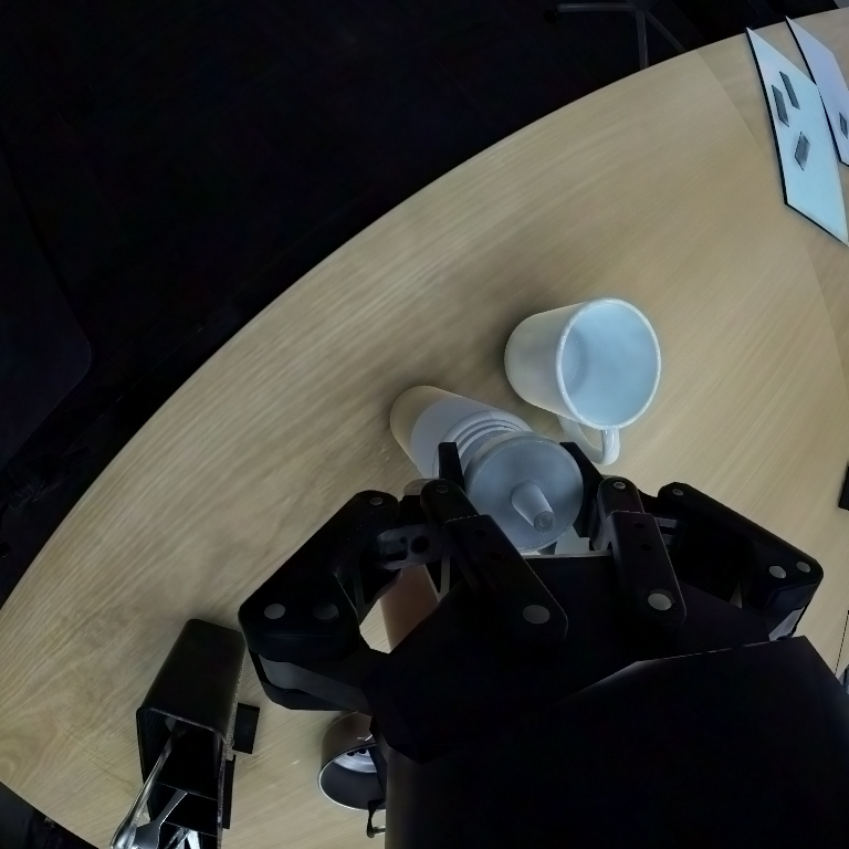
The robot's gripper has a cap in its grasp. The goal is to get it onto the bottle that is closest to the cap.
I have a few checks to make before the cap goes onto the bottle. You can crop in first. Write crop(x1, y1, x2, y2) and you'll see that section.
crop(400, 360, 620, 580)
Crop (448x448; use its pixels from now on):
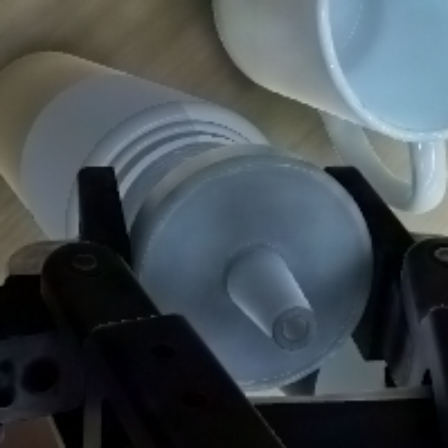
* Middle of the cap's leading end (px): (243, 261)
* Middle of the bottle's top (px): (208, 238)
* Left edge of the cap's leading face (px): (124, 264)
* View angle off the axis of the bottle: 28°
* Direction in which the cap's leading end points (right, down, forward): [0.00, -0.12, 0.99]
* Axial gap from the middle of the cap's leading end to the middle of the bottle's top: 19.9 mm
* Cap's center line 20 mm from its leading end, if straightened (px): (297, 300)
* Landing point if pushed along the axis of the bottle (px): (199, 229)

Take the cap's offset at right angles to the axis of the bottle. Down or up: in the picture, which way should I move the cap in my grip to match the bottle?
down

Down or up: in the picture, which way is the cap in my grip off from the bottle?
up

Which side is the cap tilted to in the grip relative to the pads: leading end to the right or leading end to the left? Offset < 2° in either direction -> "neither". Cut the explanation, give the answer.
neither

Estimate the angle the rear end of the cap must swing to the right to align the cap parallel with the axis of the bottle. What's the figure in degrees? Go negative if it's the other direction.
12
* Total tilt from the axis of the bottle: 12°
